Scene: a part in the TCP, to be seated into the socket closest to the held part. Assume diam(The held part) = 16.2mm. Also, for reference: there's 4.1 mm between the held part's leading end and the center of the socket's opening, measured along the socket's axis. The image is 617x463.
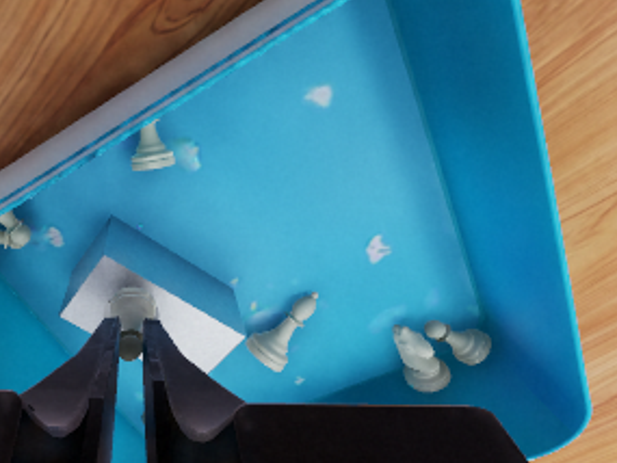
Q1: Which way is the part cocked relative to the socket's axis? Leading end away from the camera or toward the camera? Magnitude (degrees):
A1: Toward, 11 deg
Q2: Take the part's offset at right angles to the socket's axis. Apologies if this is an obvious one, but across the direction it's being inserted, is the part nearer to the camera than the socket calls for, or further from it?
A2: nearer
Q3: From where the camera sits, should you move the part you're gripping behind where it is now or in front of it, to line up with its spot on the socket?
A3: Behind
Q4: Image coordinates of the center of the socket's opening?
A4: (131, 315)
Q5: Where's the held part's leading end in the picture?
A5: (133, 302)
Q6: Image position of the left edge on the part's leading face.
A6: (110, 301)
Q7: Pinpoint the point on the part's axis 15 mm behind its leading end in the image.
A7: (130, 335)
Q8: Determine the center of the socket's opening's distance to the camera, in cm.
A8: 16.8 cm
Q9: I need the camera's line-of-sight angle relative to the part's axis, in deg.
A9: 46 deg
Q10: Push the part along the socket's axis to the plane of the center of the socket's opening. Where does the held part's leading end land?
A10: (133, 296)
